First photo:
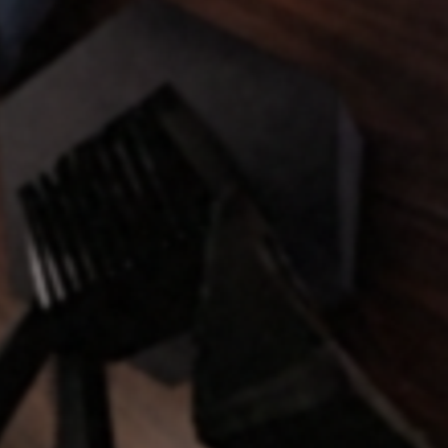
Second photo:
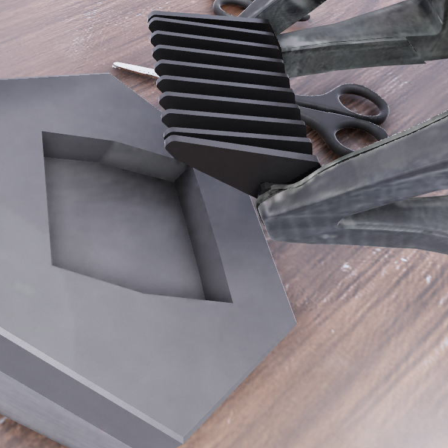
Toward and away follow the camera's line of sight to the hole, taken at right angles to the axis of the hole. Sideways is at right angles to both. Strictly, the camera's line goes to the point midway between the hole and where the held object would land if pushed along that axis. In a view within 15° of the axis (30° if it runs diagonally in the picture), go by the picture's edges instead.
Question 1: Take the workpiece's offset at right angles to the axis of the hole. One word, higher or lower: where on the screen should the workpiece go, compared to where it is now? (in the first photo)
higher
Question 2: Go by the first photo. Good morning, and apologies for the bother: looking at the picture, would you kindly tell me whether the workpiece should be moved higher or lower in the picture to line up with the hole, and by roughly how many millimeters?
Higher, by 2.8 mm
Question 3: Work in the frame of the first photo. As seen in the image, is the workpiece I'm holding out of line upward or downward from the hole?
downward
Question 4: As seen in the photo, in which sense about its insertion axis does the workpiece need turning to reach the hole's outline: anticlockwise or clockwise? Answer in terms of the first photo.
anticlockwise
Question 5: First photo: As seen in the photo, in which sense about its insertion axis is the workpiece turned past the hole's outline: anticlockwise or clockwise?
clockwise
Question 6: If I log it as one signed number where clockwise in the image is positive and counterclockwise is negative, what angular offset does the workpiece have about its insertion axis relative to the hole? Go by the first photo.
3°
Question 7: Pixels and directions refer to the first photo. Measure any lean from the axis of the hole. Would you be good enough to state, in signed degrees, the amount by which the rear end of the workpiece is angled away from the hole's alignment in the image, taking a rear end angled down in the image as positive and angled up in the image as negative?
+9°
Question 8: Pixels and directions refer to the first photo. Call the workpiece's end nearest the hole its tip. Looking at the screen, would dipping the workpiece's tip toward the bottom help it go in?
Yes
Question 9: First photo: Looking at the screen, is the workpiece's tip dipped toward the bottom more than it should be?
No
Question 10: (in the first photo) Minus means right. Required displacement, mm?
4.0 mm
